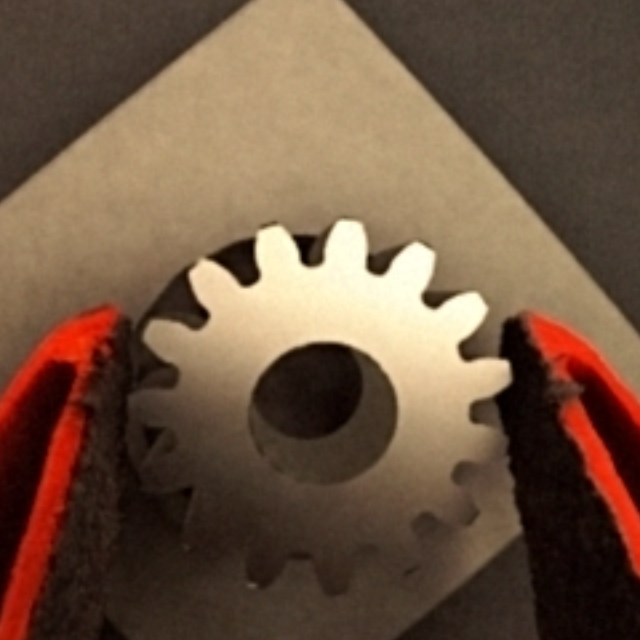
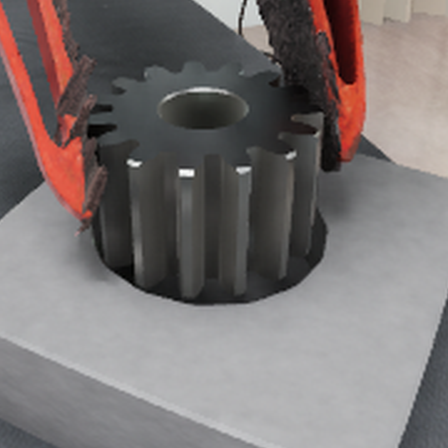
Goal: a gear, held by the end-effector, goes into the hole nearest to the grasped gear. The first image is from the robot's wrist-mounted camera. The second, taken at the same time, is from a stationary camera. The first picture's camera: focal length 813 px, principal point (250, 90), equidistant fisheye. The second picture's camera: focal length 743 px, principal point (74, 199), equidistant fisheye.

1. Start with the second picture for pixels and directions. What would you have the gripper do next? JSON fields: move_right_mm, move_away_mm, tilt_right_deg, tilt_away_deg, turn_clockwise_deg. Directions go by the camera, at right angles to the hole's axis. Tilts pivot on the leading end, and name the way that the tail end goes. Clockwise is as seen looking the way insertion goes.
{"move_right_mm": 1.1, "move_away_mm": 3.3, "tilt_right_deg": 2, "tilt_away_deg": -1, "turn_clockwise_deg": 0}
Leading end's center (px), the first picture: (307, 385)
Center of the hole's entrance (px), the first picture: (288, 401)
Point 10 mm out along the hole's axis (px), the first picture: (290, 409)
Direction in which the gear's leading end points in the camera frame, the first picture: [0.00, 0.24, 0.97]
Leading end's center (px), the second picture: (203, 226)
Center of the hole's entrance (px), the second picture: (209, 224)
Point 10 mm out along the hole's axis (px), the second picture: (211, 181)
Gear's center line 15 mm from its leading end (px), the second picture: (203, 158)
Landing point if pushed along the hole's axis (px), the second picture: (203, 233)
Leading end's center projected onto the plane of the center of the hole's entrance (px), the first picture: (306, 383)
